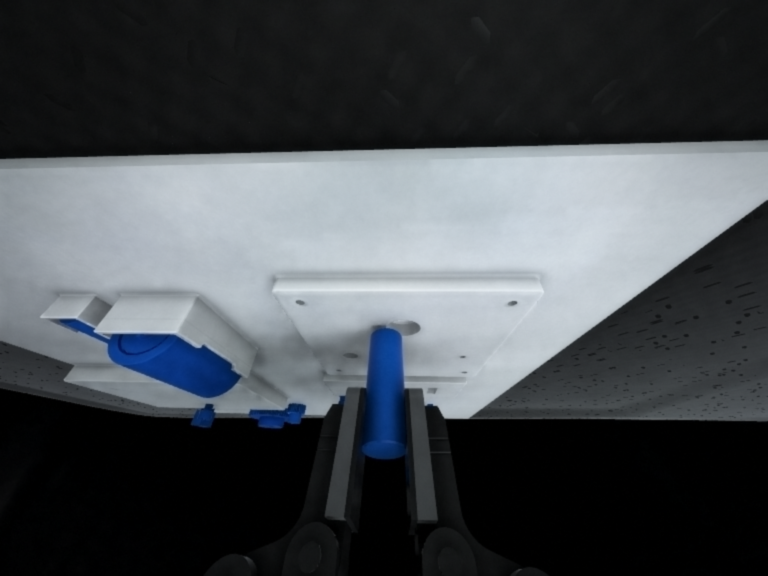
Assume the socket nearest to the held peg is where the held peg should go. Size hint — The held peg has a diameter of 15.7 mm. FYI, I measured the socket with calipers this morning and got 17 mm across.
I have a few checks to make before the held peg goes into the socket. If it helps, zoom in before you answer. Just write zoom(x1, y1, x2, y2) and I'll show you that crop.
zoom(310, 270, 500, 460)
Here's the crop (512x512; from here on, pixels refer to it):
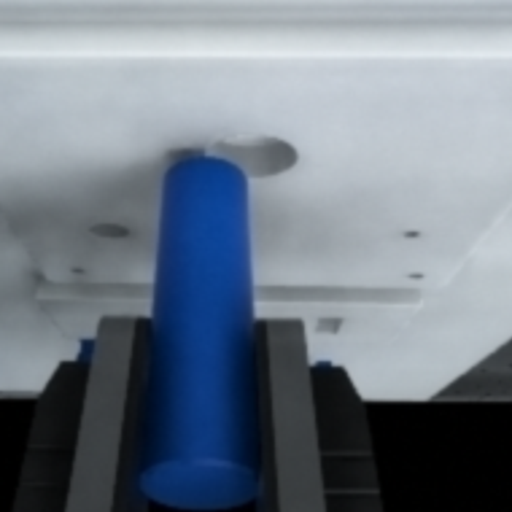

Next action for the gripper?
Swing the held peg's back end 15° away from the camera, pivoting on its leading end. Move the held peg 8.5 mm right. Then push it straight in.

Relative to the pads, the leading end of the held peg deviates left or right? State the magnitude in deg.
1° left

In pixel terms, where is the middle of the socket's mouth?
(250, 158)

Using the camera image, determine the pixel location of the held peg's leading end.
(205, 184)

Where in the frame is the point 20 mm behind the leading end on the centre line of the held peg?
(203, 281)

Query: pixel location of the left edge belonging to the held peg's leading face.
(162, 184)

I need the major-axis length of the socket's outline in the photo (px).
92

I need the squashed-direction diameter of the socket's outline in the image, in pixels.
42

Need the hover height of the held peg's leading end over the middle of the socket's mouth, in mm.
5.5

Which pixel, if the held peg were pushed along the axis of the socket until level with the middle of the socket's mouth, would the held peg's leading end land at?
(205, 156)
